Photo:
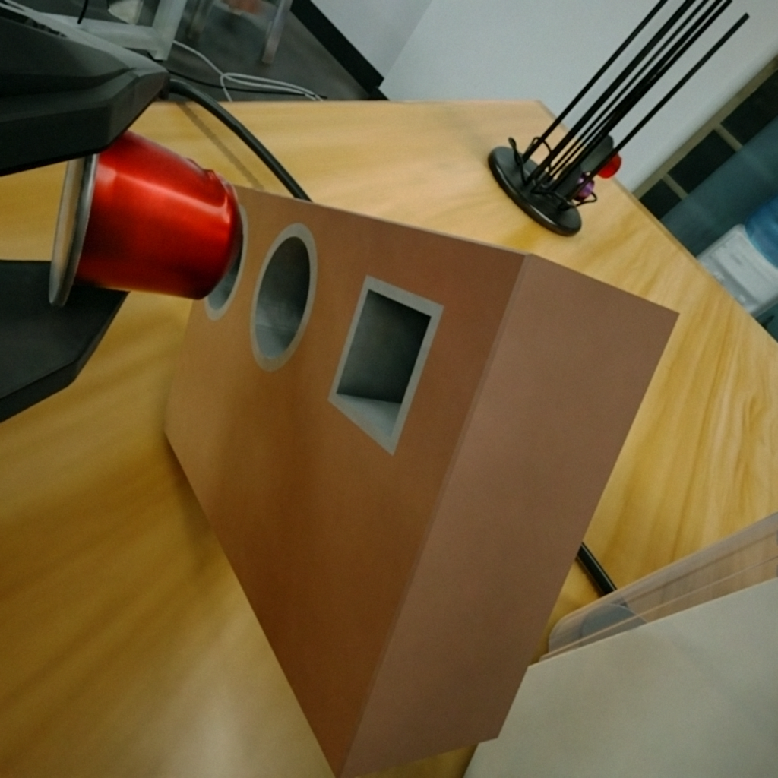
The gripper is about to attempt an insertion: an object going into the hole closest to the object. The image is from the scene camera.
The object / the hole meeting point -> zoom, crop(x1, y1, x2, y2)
crop(0, 0, 450, 450)
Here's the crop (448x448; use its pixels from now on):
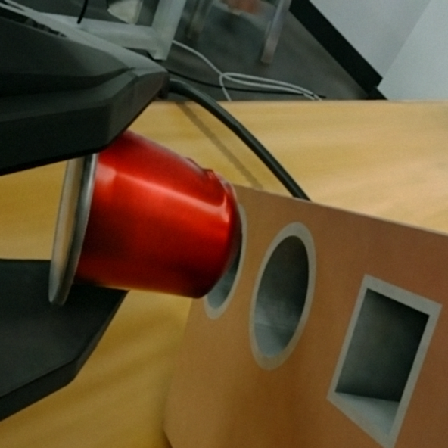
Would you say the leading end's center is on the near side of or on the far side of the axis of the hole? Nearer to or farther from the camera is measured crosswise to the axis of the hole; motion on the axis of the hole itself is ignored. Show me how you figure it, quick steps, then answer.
Leading end at [230, 242], hole at [279, 296]
Gap along the axis ≈ 17.4 mm
Pushed straight in, it lands at [310, 265]
Its miss has a component of 22.9 px to the near side
Scale that way ≈ 1.88 px/mm
Offset = 22.9 / 1.88 = 12.2 mm
So: Near side
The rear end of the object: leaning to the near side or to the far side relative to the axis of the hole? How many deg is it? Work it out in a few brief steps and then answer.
If it were straight, the object would be seen about 73° from end-on
It's seen about 72° from end-on
Its rear end leans 73 - 72 = 1° to the near side, so its leading end points to the far side
So: Near side, 1°
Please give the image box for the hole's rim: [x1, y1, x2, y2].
[254, 235, 308, 357]
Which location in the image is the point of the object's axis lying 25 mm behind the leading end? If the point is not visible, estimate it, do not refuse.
[88, 202]
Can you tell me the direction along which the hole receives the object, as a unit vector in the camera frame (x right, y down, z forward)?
[0.81, 0.14, 0.57]
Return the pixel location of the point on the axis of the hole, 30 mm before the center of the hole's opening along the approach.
[142, 261]
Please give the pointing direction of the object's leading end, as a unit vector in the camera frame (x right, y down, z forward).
[0.81, 0.13, 0.57]
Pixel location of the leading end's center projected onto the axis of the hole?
[204, 277]
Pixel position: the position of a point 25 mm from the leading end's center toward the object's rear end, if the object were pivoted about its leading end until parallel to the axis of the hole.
[89, 201]
